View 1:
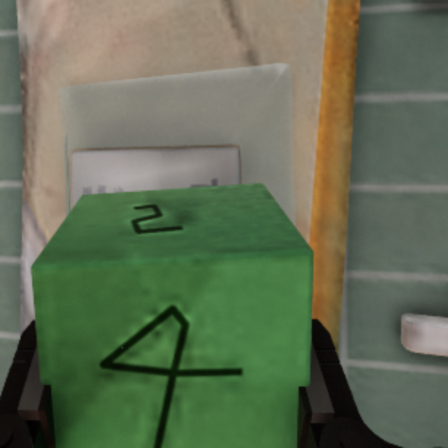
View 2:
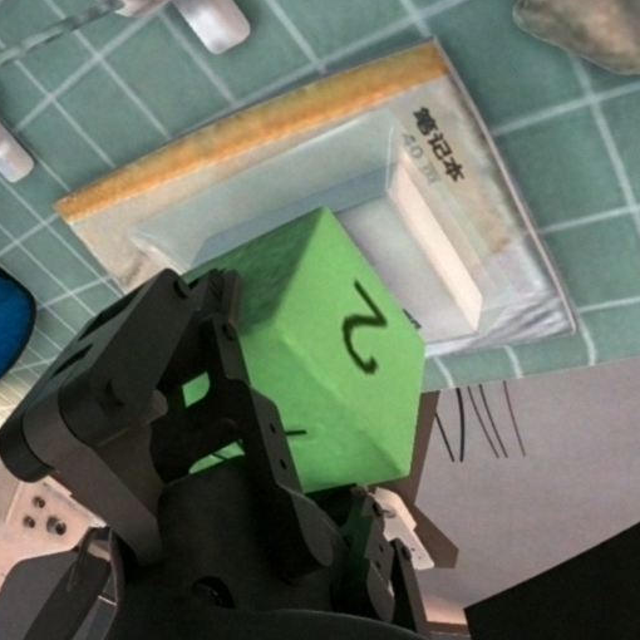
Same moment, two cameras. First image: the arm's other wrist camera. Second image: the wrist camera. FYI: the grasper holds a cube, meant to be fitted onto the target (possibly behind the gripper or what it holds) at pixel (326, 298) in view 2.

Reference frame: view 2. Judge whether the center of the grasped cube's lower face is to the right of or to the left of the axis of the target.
left
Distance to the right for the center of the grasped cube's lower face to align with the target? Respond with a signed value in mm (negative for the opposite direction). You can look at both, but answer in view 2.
9
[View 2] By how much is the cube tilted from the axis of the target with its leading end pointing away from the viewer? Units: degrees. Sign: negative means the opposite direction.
14
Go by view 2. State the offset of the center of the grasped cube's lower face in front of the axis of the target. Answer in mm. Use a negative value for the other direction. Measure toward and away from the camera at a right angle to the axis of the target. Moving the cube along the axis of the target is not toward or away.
6
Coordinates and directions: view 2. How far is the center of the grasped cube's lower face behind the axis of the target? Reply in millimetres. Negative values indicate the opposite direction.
-6
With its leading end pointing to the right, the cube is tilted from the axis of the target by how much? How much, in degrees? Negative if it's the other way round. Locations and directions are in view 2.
-1
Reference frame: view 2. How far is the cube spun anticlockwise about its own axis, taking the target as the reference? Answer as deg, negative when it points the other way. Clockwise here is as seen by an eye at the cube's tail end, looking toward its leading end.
-1
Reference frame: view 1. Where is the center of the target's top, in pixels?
(153, 270)
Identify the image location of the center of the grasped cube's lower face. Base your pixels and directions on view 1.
(173, 279)
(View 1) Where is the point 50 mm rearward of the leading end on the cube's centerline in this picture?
(172, 360)
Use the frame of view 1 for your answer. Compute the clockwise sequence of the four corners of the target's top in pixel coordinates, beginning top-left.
(60, 140), (247, 133), (256, 413), (67, 397)
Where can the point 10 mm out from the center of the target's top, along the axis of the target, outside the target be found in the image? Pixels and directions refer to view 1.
(148, 276)
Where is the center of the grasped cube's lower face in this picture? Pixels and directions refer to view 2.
(298, 309)
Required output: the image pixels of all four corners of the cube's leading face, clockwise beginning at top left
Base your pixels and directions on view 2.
(175, 276), (334, 198), (426, 344), (271, 394)
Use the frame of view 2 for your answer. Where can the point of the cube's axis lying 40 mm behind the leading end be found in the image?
(270, 382)
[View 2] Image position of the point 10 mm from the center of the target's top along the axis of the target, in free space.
(319, 317)
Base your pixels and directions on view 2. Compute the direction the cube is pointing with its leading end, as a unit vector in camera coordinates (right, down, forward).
[0.20, -0.61, 0.77]
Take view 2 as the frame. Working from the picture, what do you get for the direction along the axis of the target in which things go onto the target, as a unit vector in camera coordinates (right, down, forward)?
[0.28, -0.76, 0.59]
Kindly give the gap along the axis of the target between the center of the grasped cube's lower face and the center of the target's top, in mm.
15 mm
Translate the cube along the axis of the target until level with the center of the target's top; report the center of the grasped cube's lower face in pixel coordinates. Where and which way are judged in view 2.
(310, 281)
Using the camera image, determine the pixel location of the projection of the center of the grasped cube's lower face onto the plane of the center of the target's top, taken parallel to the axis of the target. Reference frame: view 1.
(179, 270)
